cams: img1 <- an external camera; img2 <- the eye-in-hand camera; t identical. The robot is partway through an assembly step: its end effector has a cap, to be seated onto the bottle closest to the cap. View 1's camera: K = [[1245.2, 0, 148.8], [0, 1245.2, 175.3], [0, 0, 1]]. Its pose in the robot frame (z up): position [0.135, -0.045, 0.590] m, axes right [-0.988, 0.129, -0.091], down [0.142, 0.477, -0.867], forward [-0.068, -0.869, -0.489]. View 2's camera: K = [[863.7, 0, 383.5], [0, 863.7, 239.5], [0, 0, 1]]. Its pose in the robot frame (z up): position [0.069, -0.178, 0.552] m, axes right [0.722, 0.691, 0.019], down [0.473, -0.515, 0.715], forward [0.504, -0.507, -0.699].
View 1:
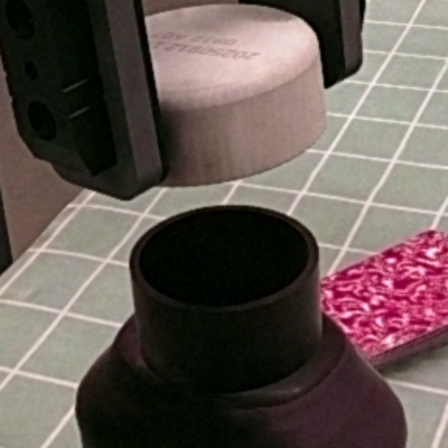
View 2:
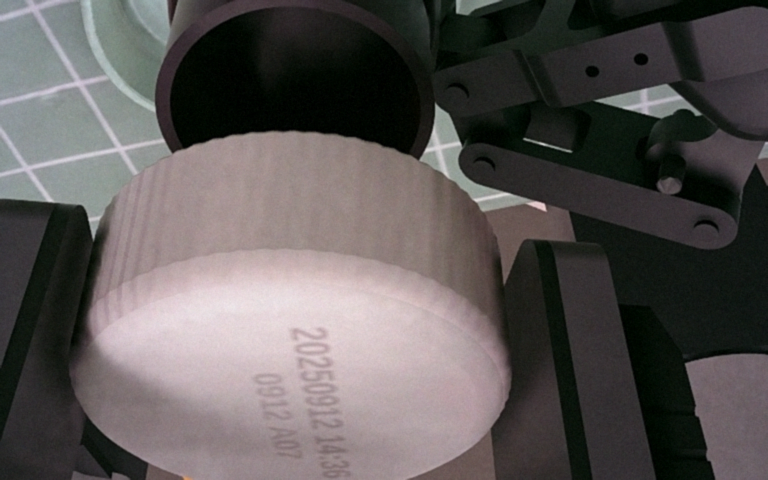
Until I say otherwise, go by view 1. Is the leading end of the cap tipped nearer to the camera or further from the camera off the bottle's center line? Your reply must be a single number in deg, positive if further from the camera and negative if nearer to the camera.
-3

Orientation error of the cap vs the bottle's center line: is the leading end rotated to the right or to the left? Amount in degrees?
right, 4°

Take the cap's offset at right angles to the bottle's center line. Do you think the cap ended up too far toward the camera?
Yes
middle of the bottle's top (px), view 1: (223,254)
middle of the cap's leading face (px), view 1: (205,131)
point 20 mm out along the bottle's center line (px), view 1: (216,157)
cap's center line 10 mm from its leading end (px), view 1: (197,78)
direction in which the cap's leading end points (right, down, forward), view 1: [0.15, 0.89, 0.43]
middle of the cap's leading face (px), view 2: (300,273)
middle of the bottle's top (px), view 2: (296,118)
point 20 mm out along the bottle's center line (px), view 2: (287,231)
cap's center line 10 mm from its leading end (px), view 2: (296,355)
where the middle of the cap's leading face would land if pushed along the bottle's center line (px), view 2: (310,120)
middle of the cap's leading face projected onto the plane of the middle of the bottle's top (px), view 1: (215,257)
